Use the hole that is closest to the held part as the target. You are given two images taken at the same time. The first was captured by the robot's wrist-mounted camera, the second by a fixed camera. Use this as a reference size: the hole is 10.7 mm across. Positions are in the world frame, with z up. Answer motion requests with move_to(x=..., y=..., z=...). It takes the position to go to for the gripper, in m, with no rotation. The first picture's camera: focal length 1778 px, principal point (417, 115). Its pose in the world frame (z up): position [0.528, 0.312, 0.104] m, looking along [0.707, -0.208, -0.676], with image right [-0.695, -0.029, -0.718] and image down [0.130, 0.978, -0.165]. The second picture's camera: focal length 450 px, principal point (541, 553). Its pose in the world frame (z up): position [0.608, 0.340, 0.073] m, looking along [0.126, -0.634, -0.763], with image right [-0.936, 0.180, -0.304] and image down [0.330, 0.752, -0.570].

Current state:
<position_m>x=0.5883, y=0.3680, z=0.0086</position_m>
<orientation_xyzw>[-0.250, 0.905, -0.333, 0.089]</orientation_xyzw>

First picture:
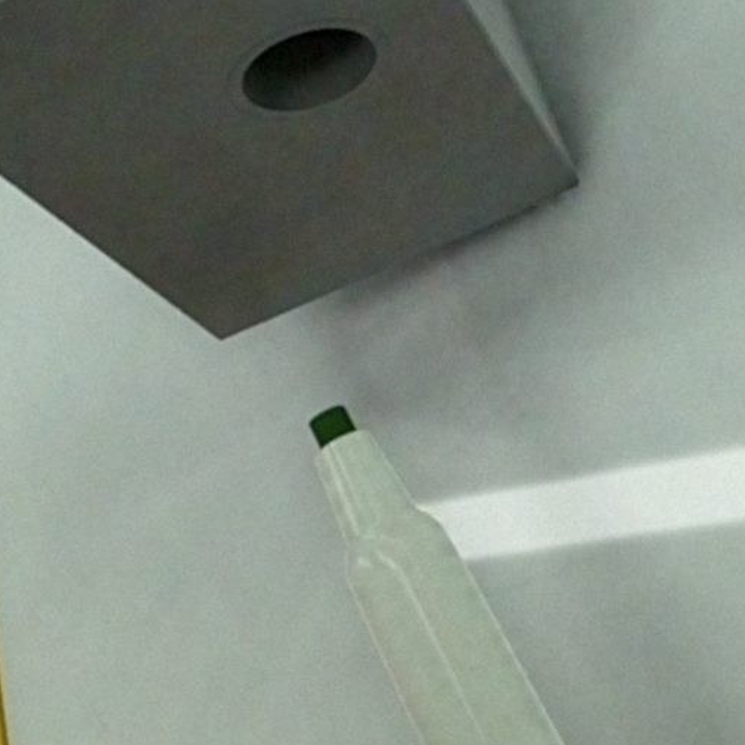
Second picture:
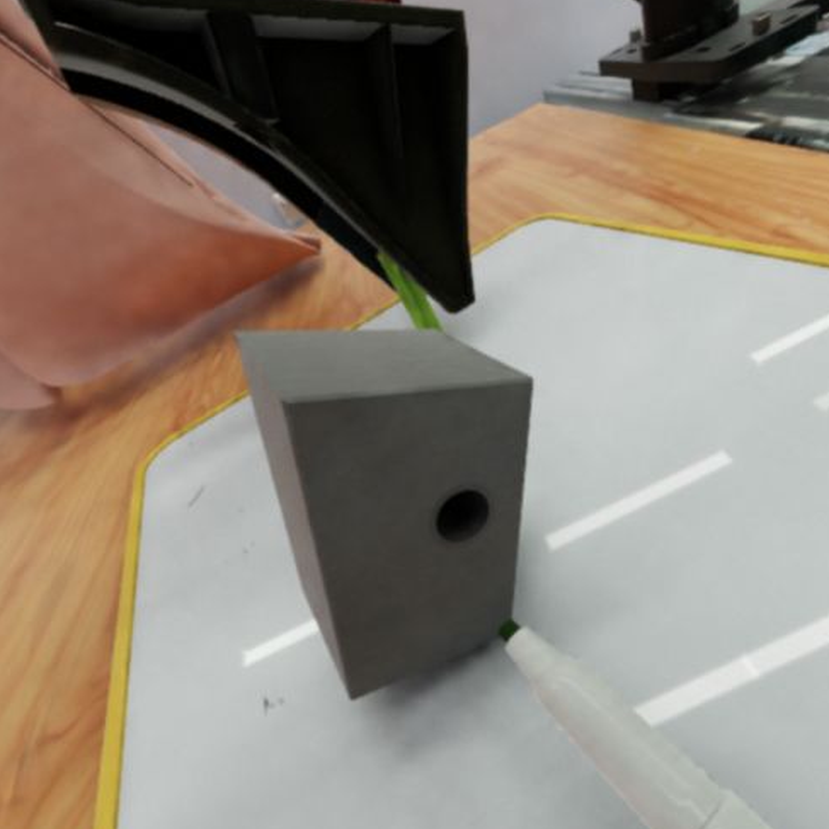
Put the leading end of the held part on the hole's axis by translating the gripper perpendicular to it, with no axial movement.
move_to(x=0.5820, y=0.3648, z=0.0071)
